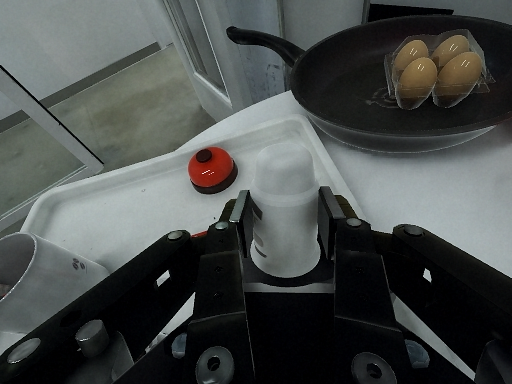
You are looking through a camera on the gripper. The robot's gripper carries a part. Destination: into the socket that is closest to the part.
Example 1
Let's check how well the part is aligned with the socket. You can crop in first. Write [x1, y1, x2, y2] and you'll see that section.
[220, 140, 430, 350]
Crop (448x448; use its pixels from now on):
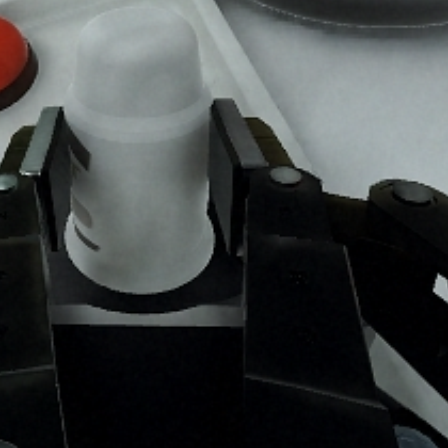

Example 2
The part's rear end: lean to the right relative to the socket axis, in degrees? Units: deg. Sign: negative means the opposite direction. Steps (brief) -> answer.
Leading end at (138, 233)
50 mm back along its center line: (136, 93)
If it were straight, that would be at (140, 95)
The difference has a component of 3.8 px to the left
At about 3.84 px/mm, that's 3.8 / 3.84 = 1.0 mm
Its rear end leans asin(1.0 / 50) = 1° that way, so its leading end points to the right
=> -1

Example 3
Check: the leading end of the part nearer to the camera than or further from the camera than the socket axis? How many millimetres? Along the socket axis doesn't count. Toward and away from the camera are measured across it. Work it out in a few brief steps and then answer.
Leading end at (138, 233), socket at (190, 243)
Gap along the axis ≈ 12.4 mm
Pushed straight in, it lands at (137, 260)
Its miss has a component of 22.3 px nearer to the camera
Scale that way ≈ 2.3 px/mm
Offset = 22.3 / 2.3 = 9.7 mm
=> 9.7 mm nearer

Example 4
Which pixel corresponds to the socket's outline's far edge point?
(190, 197)

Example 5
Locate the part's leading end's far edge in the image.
(143, 186)

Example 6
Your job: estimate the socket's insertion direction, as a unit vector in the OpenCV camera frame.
[0.05, 0.85, 0.53]

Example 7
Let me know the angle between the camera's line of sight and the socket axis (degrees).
44

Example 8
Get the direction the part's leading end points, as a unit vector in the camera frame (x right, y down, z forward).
[0.07, 0.86, 0.51]
